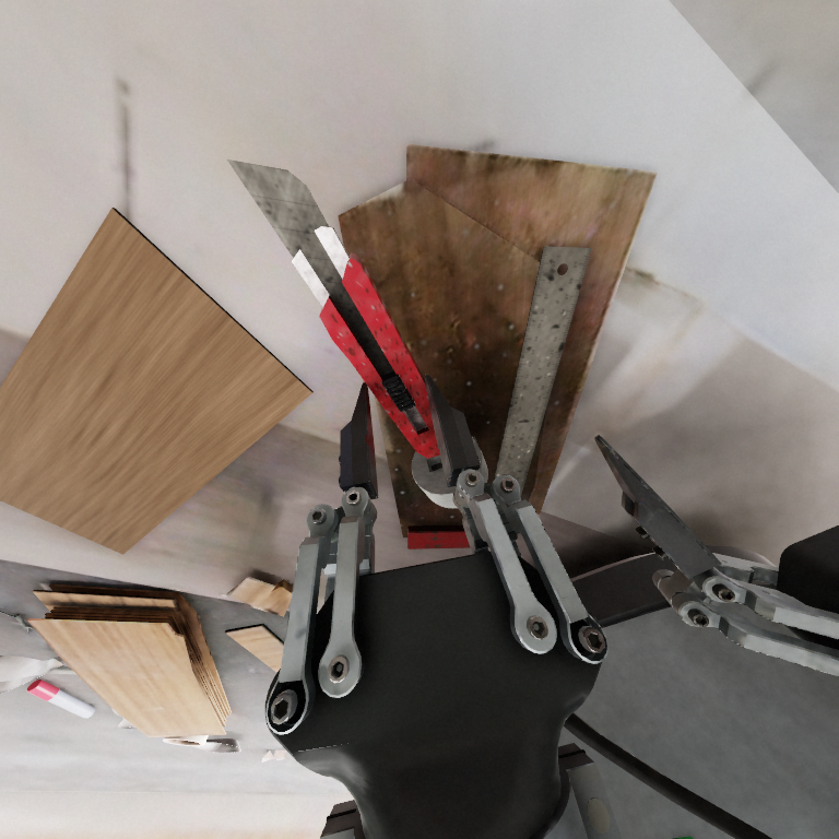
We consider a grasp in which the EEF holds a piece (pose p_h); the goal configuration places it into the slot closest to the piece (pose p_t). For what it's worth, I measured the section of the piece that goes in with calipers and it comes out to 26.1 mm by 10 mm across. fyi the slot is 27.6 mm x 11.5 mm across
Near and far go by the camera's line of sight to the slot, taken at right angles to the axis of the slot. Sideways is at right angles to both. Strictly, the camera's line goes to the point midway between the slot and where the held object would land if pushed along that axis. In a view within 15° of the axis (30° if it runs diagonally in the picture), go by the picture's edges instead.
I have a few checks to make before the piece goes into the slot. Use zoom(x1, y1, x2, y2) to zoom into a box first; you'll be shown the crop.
zoom(350, 320, 520, 490)
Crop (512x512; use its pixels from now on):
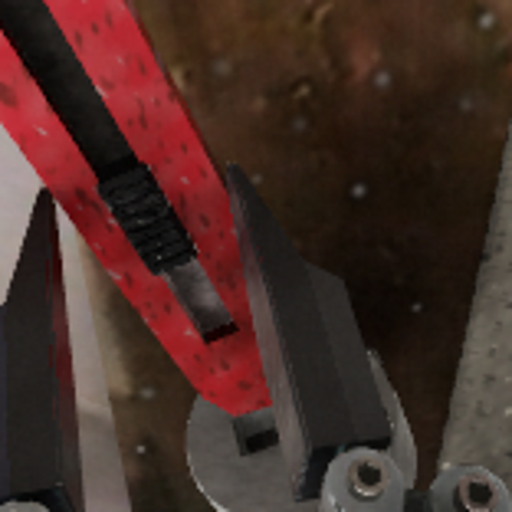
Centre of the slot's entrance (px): [286, 419]
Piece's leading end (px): [272, 389]
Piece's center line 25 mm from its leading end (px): [234, 325]
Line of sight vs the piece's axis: 40°
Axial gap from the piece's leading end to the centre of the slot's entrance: 11.7 mm
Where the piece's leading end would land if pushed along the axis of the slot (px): [286, 412]
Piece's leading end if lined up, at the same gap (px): [272, 396]

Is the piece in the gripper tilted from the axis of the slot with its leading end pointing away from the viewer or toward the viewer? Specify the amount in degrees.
5° toward

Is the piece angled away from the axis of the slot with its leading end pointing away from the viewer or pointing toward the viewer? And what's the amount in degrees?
5° toward

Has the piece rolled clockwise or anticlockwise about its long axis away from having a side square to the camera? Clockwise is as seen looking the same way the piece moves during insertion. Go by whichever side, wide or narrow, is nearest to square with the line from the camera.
Clockwise
